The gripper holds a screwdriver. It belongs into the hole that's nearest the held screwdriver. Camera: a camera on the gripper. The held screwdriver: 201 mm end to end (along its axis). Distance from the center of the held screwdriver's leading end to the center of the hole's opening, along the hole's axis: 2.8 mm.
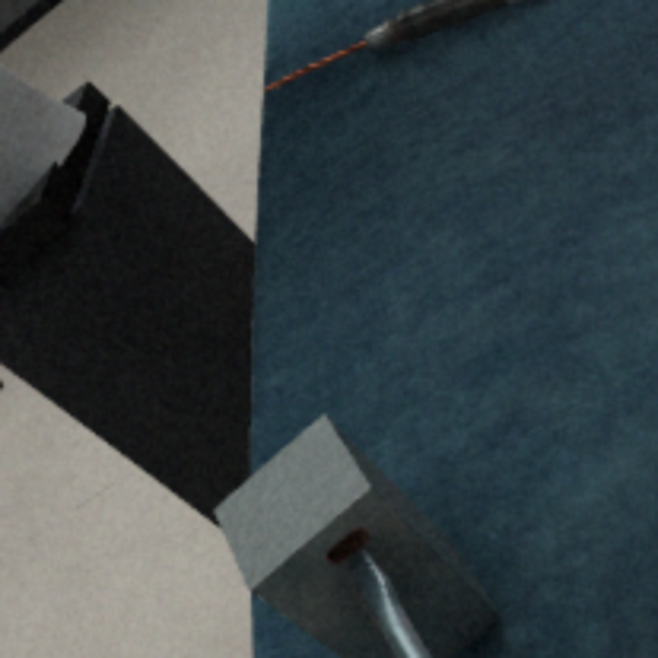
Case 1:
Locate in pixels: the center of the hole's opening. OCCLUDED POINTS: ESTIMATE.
[347, 546]
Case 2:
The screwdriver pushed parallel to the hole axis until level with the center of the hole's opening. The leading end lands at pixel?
[352, 552]
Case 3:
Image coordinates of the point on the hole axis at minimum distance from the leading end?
[352, 553]
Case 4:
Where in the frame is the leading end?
[356, 560]
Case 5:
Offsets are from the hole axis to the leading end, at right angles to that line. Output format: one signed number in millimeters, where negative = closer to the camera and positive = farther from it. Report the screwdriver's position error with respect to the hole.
3
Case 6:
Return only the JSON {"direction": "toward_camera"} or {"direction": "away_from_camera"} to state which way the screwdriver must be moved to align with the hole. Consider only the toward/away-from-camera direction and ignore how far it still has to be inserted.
{"direction": "toward_camera"}
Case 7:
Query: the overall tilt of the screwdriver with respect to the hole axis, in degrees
1°
